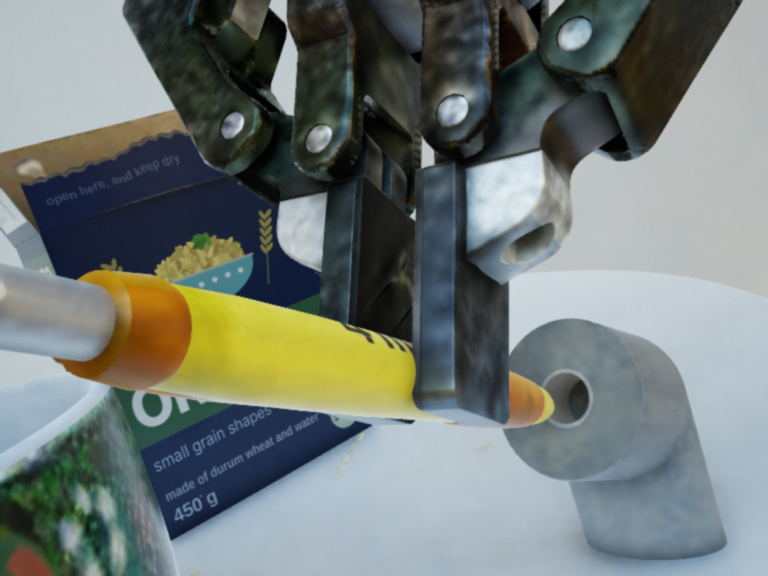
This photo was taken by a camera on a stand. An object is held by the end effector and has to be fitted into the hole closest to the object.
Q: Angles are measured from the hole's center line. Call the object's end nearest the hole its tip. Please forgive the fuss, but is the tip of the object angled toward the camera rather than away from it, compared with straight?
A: No
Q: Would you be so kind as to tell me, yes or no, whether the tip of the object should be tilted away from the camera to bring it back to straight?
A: No
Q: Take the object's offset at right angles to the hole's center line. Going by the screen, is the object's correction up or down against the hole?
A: The correction is up on the screen.
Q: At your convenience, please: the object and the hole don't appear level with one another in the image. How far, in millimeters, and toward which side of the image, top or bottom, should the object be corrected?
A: Toward the top, 2.5 mm
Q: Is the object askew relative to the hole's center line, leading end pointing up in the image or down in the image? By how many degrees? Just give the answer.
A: Down, 1 degree
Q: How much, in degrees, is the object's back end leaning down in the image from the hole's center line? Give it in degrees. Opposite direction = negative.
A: -1
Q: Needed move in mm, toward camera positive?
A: 2.2 mm
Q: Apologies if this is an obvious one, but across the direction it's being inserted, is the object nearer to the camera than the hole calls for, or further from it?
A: further
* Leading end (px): (543, 406)
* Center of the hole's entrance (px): (565, 398)
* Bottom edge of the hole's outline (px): (562, 423)
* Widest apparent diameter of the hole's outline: 51 px
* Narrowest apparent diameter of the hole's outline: 46 px
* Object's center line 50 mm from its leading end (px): (453, 390)
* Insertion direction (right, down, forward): [0.64, 0.17, 0.75]
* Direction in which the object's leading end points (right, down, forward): [0.48, 0.18, 0.86]
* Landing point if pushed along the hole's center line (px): (555, 408)
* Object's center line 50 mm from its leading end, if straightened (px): (406, 391)
